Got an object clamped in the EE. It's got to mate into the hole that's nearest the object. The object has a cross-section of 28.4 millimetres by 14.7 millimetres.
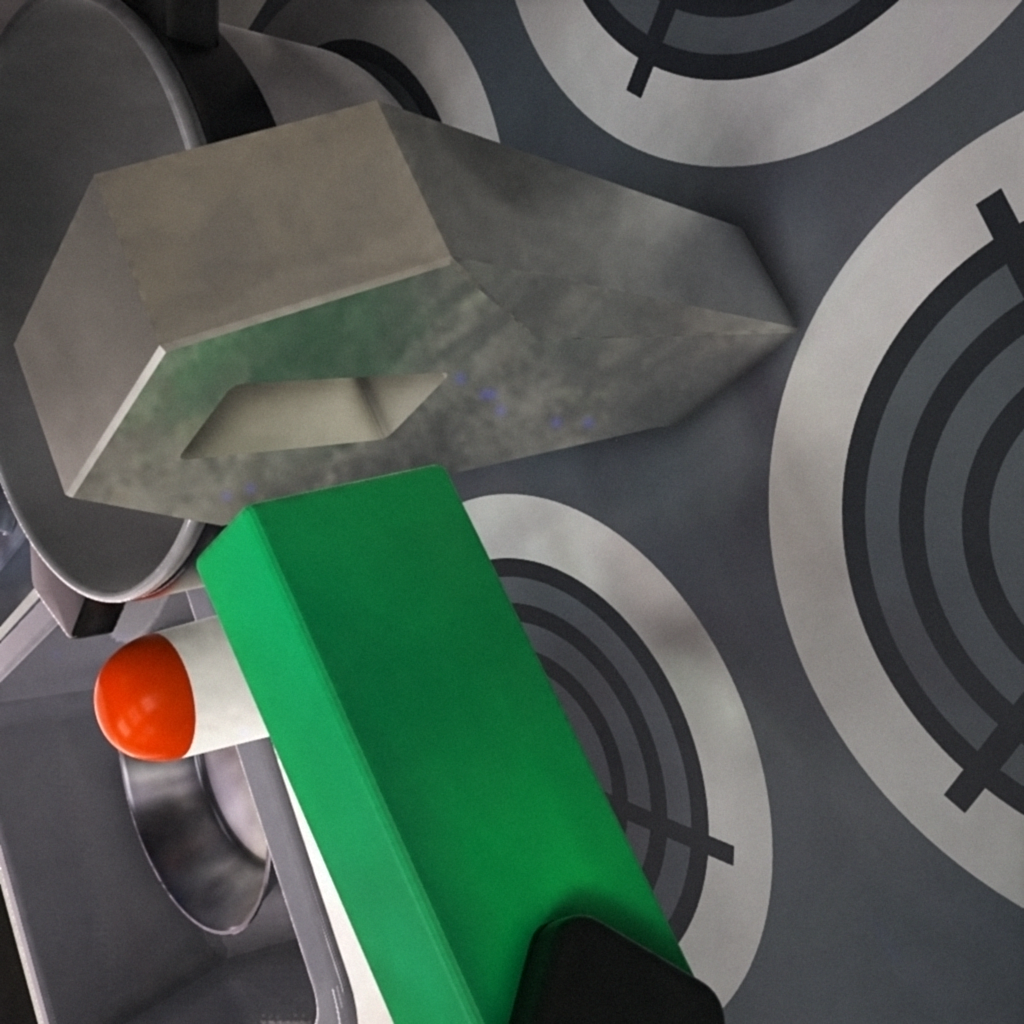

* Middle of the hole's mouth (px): [319, 414]
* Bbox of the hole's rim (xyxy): [176, 372, 451, 460]

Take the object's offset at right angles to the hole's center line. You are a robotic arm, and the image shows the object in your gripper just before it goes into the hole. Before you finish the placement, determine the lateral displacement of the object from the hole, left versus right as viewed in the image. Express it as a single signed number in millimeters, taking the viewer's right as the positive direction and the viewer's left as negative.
-3.8 mm

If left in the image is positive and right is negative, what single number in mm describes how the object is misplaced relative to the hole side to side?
+3.8 mm
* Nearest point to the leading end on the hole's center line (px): [349, 487]

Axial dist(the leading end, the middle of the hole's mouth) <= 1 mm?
No
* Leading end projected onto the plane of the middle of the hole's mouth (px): [292, 435]
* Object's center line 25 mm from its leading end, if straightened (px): [404, 706]

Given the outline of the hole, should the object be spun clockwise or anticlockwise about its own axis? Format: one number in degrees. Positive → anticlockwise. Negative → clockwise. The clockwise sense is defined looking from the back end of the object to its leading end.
0
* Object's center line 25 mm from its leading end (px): [413, 704]

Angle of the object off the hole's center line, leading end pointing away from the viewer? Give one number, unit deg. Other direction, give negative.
-3

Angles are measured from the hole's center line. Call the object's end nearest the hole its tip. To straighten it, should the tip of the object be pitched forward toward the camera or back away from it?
The tip should be pitched back away from the camera.
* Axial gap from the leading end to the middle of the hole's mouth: 9.7 mm
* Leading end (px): [322, 507]

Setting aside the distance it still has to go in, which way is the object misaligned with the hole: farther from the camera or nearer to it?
Farther

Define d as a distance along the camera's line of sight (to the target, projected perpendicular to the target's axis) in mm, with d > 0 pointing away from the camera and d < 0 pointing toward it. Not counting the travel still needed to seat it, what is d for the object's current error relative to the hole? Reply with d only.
2.7

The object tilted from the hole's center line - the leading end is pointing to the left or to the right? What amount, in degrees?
2 degrees left

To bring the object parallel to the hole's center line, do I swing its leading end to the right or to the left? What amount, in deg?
2 degrees right
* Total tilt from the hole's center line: 4 degrees
